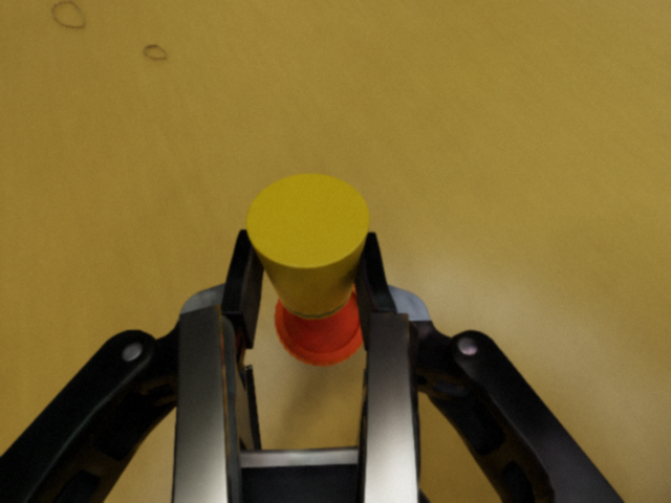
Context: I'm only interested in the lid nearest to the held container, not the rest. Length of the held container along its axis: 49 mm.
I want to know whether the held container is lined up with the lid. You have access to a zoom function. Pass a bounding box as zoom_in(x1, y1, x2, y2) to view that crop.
zoom_in(230, 190, 430, 390)
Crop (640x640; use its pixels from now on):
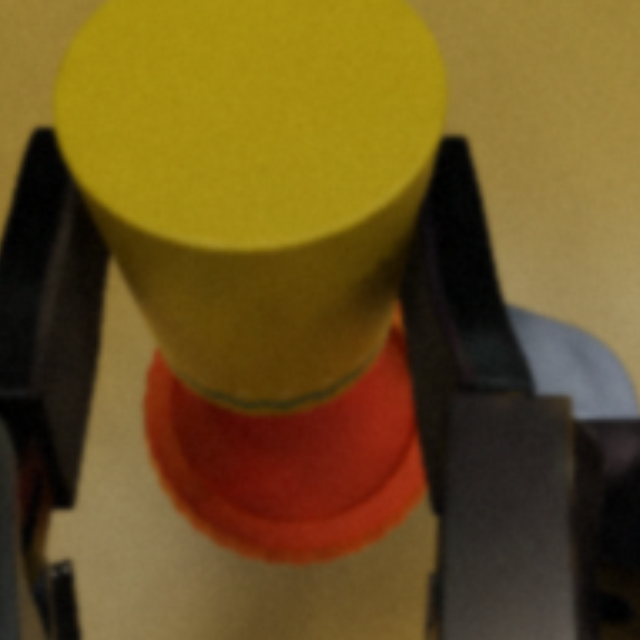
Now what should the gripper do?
Swing the held container's top 7.0 degrees to the near side, pivoting on its leading end. Shift the held container 2.6 mm right and 7.1 mm to the near side. Then slide it straight in.
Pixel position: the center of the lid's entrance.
(296, 393)
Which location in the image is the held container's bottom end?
(272, 304)
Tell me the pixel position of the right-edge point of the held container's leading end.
(392, 295)
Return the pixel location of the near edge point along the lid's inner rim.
(305, 520)
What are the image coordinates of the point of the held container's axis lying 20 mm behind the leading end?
(265, 229)
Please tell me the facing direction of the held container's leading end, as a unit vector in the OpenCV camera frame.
[0.00, 0.57, 0.82]
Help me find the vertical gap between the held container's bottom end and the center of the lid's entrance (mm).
20.3 mm
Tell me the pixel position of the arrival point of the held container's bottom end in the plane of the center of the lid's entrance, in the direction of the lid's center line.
(277, 351)
